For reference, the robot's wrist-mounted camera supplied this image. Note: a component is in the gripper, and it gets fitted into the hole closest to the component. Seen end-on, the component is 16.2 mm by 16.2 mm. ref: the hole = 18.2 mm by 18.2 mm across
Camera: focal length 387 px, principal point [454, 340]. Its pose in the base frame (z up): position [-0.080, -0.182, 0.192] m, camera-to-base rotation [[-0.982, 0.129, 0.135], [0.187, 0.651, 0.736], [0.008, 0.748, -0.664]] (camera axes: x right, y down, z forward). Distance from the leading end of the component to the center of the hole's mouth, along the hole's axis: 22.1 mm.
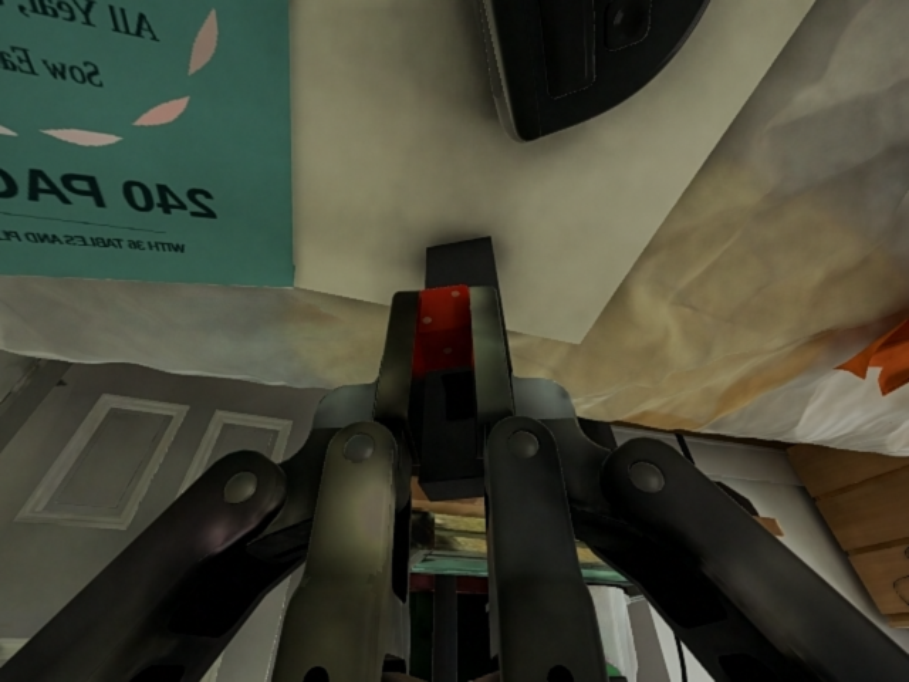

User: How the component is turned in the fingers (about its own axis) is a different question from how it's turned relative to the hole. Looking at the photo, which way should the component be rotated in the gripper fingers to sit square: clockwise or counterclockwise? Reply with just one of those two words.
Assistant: clockwise
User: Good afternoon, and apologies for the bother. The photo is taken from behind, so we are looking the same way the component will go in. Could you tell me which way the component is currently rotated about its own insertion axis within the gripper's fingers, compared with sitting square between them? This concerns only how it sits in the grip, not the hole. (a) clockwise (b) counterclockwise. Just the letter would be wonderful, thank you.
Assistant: b
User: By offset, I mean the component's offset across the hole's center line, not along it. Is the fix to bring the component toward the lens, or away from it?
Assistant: Toward the lens, 2 mm.
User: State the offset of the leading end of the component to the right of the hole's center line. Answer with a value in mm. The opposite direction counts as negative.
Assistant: -2
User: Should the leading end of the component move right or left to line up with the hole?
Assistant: right
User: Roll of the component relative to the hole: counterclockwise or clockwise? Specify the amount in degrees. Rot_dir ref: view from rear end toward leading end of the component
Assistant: counterclockwise, 7.2 degrees
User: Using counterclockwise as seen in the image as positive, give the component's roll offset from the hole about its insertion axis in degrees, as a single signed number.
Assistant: 7.2
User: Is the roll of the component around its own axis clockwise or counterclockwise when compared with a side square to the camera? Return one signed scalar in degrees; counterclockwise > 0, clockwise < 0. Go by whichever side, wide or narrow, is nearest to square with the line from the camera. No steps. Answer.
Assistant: +4.2
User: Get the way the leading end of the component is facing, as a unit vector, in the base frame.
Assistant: [0.15, 0.99, 0.01]
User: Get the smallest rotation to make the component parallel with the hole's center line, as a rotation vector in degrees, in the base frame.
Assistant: [0, 0, 9]
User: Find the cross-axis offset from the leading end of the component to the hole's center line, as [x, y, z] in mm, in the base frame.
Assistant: [-2.7, 0.0, 1.4]
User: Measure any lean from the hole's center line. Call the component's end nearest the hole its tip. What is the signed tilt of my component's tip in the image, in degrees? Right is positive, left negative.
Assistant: -8.5°
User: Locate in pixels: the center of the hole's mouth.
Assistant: [467, 393]
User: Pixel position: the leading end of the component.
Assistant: [445, 348]
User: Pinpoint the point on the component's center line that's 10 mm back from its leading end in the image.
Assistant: [443, 323]
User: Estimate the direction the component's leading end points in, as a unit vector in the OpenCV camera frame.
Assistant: [0.04, 0.67, 0.74]
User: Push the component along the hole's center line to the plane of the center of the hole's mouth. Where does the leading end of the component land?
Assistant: [458, 391]
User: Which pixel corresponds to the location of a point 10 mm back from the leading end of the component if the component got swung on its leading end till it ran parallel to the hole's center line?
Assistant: [437, 324]
